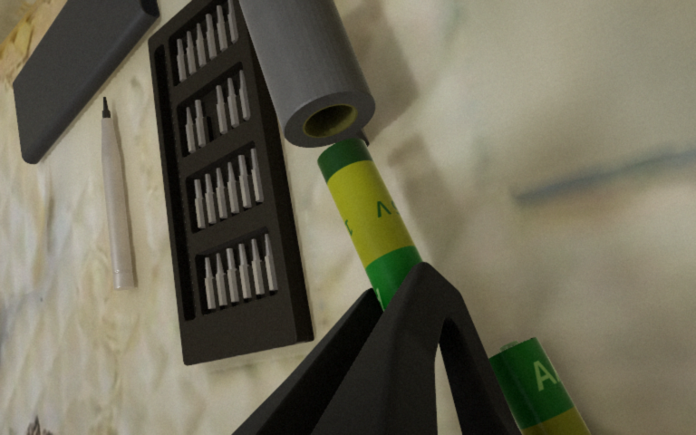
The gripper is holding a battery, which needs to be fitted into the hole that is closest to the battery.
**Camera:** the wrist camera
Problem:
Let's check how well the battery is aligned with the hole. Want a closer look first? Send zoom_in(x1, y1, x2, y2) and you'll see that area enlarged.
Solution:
zoom_in(250, 10, 590, 350)
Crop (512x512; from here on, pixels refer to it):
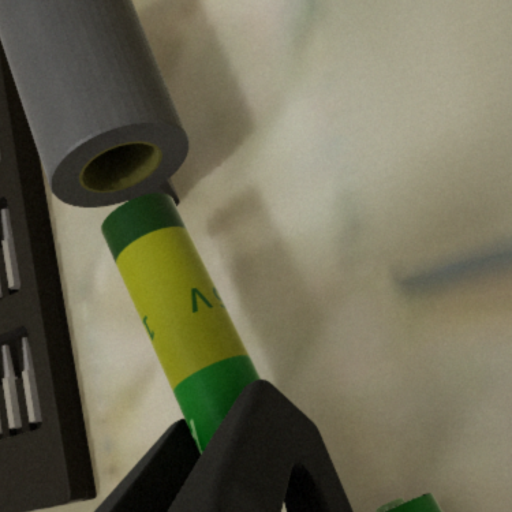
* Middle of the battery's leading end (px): (136, 214)
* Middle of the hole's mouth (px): (120, 168)
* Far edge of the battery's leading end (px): (142, 230)
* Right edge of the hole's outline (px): (158, 153)
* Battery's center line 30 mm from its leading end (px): (206, 363)
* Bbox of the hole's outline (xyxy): [82, 143, 159, 190]
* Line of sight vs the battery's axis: 64°
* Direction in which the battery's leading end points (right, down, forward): [-0.39, -0.86, 0.33]
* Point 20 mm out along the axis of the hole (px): (155, 261)
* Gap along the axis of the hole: 11.3 mm
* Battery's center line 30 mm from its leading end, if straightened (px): (193, 368)
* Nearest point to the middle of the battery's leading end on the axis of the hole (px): (140, 219)
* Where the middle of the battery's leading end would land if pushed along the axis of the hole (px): (117, 162)
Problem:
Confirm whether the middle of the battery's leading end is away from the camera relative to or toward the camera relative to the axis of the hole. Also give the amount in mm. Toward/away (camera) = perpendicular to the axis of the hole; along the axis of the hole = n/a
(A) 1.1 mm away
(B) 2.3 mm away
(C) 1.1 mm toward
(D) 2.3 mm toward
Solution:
D
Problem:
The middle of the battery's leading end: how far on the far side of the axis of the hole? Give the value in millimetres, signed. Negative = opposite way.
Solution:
-2.3
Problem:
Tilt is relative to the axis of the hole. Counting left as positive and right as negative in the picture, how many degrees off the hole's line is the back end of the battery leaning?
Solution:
-4°
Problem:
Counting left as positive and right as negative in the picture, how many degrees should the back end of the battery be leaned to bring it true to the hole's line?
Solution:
4°
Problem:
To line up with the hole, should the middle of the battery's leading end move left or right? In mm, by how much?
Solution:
Right, 0.2 mm
